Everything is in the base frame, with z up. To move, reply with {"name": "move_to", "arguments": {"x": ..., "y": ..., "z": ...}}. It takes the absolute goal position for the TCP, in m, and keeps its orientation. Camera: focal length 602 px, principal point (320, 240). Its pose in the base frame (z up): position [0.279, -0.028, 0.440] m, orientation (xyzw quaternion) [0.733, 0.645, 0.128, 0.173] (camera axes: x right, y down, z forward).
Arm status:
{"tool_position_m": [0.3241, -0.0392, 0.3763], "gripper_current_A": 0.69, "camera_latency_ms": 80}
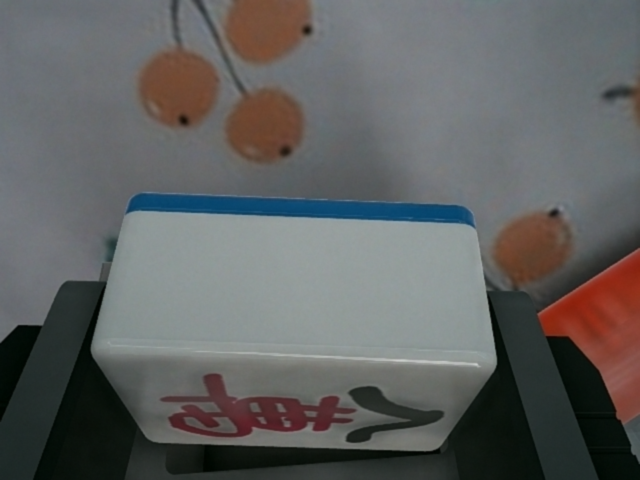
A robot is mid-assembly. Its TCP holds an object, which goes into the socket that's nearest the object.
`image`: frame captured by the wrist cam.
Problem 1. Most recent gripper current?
0.69 A

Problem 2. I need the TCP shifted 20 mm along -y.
{"name": "move_to", "arguments": {"x": 0.3241, "y": -0.0592, "z": 0.3763}}

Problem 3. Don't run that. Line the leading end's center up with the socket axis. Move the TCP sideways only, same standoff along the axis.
{"name": "move_to", "arguments": {"x": 0.3240, "y": -0.0393, "z": 0.3761}}
